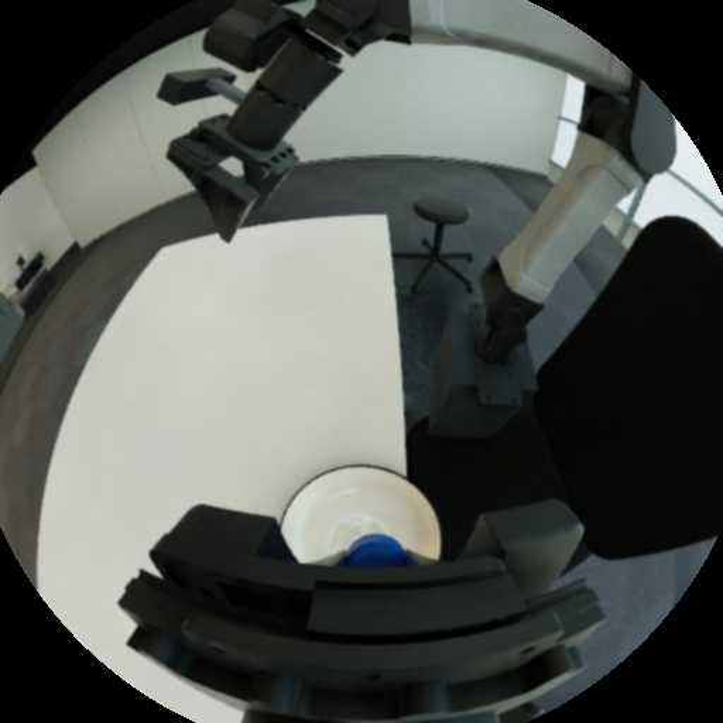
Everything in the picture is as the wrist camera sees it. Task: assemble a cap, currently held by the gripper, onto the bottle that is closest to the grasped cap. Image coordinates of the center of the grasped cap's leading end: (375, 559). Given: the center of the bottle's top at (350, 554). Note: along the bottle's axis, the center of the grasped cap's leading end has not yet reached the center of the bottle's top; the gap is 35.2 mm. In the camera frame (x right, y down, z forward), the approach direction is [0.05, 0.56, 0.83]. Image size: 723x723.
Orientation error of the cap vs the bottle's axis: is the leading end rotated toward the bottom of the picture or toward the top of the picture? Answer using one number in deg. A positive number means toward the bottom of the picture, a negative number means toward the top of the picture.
-15
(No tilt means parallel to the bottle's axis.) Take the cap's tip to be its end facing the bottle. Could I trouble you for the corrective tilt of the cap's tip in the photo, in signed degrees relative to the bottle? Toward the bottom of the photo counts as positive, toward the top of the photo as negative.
+15°
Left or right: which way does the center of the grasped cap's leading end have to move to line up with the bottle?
left
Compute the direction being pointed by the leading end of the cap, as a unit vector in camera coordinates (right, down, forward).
[0.04, 0.33, 0.94]
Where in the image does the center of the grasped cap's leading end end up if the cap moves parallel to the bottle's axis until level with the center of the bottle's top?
(376, 552)
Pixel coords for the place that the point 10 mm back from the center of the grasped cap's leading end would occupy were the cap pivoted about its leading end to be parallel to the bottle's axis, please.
(375, 561)
